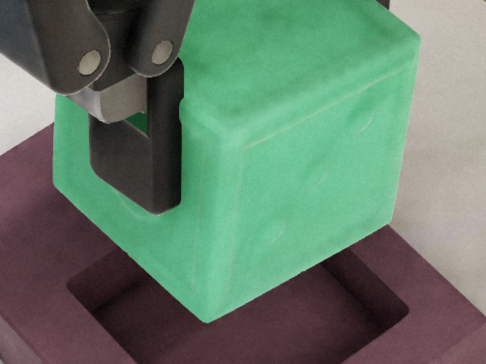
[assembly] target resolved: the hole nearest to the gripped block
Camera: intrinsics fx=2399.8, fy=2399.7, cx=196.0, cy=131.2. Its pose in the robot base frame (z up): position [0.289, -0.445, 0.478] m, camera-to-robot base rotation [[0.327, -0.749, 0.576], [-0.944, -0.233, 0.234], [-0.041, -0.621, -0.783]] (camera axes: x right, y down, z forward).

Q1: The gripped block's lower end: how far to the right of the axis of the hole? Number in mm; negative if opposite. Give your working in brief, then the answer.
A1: Leading end at (221, 204), hole at (237, 297)
Gap along the axis ≈ 34.3 mm
Pushed straight in, it lands at (226, 294)
Its miss has a component of 10.6 px left
Scale that way ≈ 4.36 px/mm
Offset = 10.6 / 4.36 = 2.4 mm
Final answer: -2.4
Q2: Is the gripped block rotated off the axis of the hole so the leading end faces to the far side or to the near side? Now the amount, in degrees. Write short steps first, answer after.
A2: Leading end at (221, 204)
50 mm back along its center line: (235, 26)
If it were straight, that would be at (213, 57)
The difference has a component of 32.7 px to the far side
At about 3.74 px/mm, that's 32.7 / 3.74 = 8.7 mm
Its top leans asin(8.7 / 50) = 10° that way, so its leading end points to the near side
Final answer: 10° to the near side
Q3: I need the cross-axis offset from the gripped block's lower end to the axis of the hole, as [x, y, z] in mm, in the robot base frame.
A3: [0.0, -2.6, 0.0]
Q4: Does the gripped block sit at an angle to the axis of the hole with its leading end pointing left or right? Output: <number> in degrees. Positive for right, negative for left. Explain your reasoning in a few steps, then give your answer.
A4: Leading end at (221, 204)
50 mm back along its center line: (235, 26)
If it were straight, that would be at (213, 57)
The difference has a component of 24.0 px right
At about 4.93 px/mm, that's 24.0 / 4.93 = 4.9 mm
Its top leans asin(4.9 / 50) = 6° that way, so its leading end points left
Final answer: -6
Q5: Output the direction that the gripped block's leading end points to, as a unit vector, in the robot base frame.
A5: [-0.20, 0.03, -0.98]
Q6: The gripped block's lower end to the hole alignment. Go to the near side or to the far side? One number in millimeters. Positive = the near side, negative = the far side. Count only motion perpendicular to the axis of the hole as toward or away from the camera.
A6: +1.0
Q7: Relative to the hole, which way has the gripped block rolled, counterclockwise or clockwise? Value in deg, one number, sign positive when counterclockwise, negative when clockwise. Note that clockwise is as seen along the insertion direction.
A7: +1
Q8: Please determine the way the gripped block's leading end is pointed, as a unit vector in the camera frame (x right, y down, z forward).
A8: [-0.05, 0.75, 0.66]
